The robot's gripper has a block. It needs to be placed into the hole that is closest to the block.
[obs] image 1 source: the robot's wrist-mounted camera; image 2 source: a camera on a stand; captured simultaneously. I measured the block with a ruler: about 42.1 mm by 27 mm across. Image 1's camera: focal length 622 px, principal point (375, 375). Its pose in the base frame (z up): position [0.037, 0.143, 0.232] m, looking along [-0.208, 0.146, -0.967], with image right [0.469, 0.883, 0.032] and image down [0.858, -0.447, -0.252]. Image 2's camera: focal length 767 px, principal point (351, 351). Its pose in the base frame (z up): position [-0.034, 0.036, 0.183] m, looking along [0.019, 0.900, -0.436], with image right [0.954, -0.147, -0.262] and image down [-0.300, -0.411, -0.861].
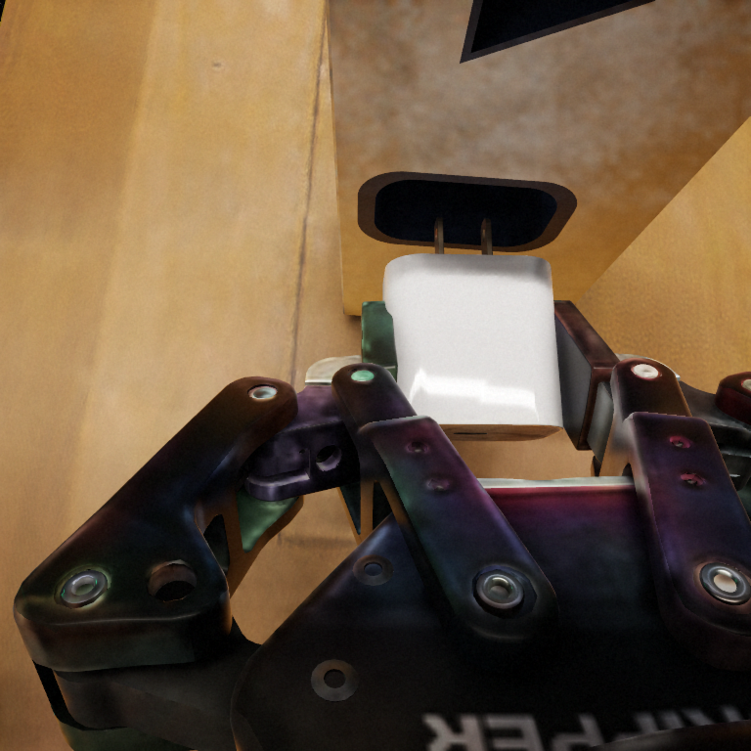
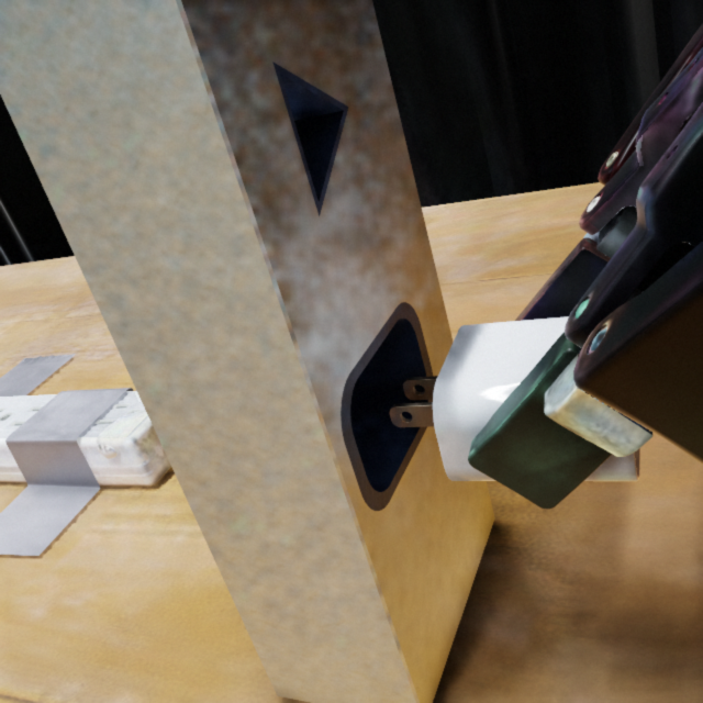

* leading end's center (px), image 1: (462, 220)
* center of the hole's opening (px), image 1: (462, 216)
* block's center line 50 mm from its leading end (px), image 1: (469, 403)
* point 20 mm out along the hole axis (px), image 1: (459, 285)
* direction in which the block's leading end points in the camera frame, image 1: [0.00, -0.97, 0.24]
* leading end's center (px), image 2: (397, 402)
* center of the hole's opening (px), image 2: (393, 401)
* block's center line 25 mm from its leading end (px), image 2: (493, 398)
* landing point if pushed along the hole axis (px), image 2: (394, 402)
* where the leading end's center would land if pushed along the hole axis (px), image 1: (462, 217)
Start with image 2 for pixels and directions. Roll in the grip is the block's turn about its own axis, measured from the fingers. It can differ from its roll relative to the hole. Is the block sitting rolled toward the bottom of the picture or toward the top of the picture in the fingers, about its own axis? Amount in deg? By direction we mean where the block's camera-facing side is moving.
up, 1 deg
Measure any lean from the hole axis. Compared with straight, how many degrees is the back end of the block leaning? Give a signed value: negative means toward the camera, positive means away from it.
+3°
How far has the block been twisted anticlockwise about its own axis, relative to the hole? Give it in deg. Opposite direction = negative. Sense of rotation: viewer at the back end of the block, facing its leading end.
-1
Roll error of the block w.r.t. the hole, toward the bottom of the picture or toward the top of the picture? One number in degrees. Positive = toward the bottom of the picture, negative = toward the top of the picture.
-1
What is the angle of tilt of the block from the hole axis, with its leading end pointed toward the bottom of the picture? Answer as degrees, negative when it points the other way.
+2
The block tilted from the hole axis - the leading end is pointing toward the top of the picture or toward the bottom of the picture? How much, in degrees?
down, 2 deg
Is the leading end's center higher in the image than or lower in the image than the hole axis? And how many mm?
lower, 0.3 mm
